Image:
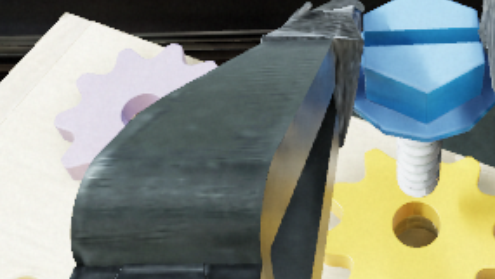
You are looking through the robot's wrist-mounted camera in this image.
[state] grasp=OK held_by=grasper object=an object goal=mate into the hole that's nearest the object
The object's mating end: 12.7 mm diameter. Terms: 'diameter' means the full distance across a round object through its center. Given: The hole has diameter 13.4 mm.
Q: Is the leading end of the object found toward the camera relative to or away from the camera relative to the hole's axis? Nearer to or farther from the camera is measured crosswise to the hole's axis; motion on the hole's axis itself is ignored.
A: Away
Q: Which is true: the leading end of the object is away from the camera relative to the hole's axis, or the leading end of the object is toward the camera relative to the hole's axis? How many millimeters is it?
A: Away, 4.2 mm
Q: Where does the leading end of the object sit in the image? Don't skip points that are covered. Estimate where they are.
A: (418, 178)
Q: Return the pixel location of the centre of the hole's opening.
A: (416, 223)
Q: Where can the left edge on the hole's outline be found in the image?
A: (392, 222)
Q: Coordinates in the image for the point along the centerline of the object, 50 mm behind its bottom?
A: (421, 62)
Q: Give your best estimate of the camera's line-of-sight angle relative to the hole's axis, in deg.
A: 24°
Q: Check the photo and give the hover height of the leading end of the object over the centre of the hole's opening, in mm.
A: 18.7 mm
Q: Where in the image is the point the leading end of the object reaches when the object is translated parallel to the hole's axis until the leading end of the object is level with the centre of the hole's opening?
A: (417, 209)
